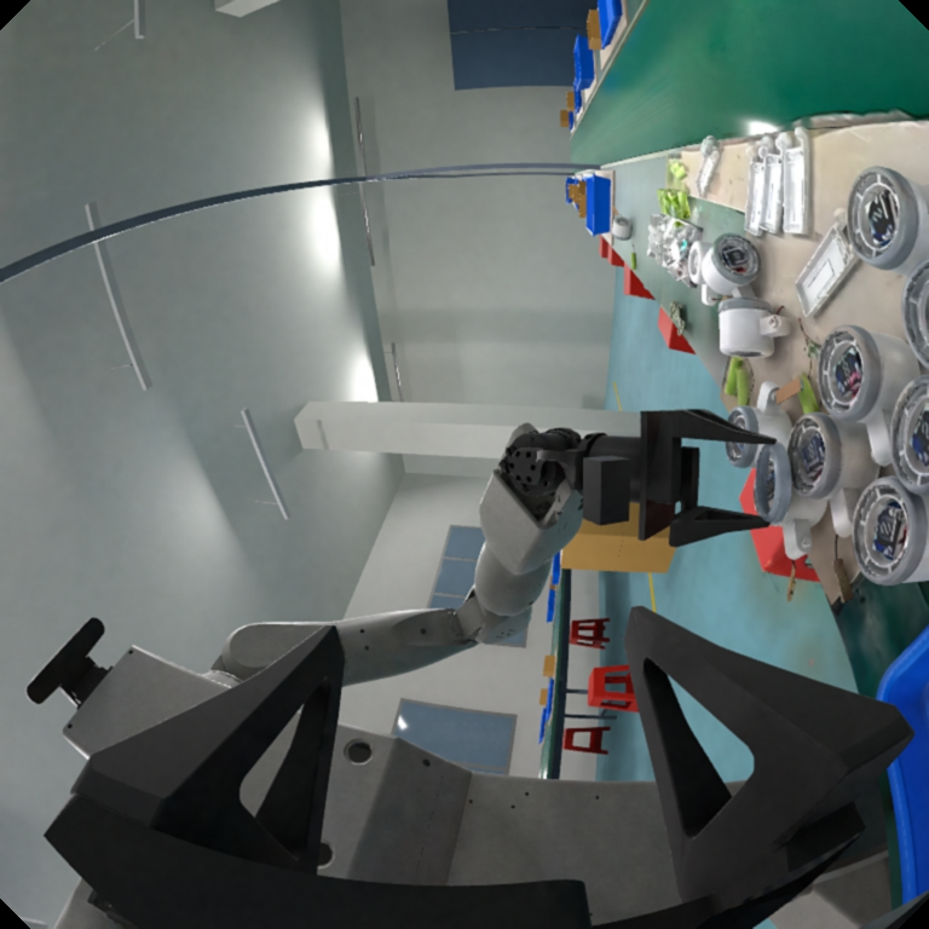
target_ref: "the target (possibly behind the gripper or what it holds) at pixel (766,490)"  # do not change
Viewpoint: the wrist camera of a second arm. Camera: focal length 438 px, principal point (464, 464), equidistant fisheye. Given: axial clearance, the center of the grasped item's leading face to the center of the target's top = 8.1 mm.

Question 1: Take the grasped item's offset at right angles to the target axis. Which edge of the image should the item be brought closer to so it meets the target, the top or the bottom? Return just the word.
bottom
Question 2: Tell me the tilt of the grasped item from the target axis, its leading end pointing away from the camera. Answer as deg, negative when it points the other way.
-11
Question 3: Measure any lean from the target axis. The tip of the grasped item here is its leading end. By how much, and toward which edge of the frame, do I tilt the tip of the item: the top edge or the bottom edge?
3° toward the bottom edge
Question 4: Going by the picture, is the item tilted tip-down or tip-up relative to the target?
tip-up
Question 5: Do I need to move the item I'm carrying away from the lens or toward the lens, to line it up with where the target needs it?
I need to move it away from the lens.
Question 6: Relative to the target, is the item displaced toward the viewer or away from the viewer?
Toward the viewer
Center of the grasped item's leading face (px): (778, 482)
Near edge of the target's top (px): (781, 491)
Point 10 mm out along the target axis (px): (756, 489)
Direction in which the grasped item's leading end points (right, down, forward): [0.93, 0.00, -0.36]
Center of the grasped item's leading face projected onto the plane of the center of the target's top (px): (786, 482)
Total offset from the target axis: 33.2 mm
